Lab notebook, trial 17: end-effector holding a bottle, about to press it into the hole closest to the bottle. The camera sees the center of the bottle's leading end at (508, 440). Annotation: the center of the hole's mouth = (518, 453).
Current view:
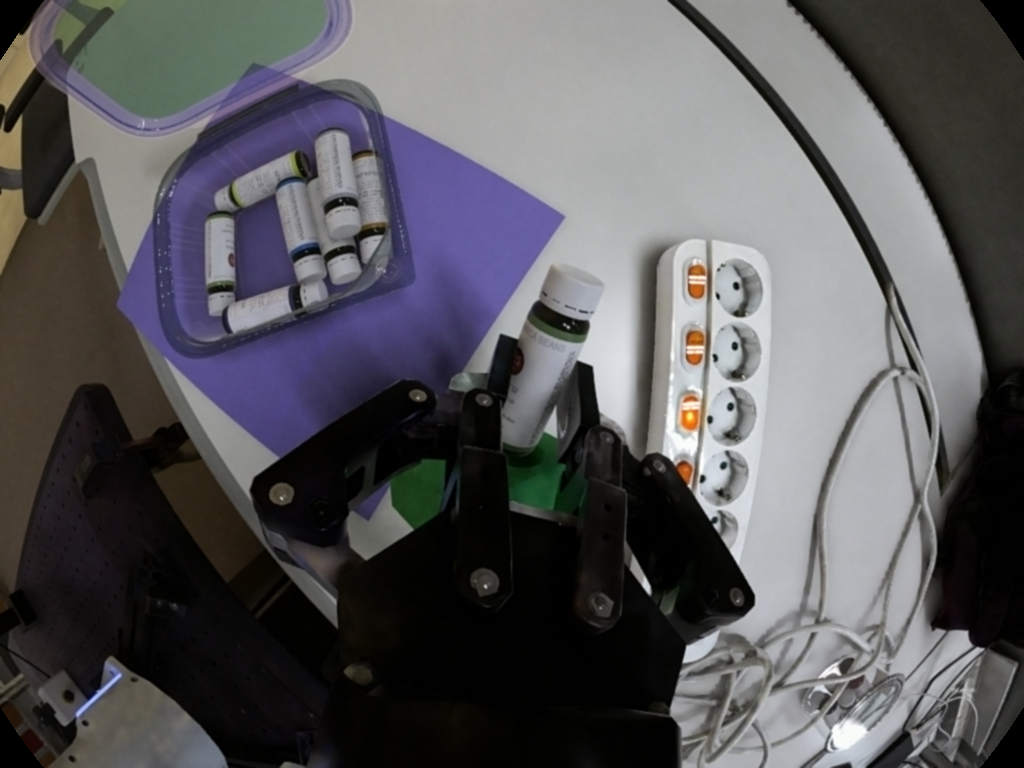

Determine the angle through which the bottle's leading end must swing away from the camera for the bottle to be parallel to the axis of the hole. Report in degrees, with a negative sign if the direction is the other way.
-9
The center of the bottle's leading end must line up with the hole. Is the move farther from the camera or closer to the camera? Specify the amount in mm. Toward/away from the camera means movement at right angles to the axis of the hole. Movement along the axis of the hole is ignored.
9.8 mm farther
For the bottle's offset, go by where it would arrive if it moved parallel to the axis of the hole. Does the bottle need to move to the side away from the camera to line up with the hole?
Yes
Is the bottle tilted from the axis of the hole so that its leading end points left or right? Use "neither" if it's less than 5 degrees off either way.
left
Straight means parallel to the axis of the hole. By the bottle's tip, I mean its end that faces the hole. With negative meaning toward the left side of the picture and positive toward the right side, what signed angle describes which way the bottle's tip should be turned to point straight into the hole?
+15°
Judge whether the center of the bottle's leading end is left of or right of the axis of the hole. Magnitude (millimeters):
5.1 mm left
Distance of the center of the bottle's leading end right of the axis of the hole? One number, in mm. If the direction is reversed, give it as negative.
-5.1
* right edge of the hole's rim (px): (545, 455)
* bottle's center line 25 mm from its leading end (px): (528, 395)
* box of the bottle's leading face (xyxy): [484, 424, 532, 458]
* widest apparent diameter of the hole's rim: 54 px
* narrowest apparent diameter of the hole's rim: 26 px
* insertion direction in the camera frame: [-0.08, 0.94, 0.35]
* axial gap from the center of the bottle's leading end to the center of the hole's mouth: 11.6 mm
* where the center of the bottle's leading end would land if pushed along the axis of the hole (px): (506, 463)
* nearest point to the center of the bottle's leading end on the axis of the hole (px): (520, 431)
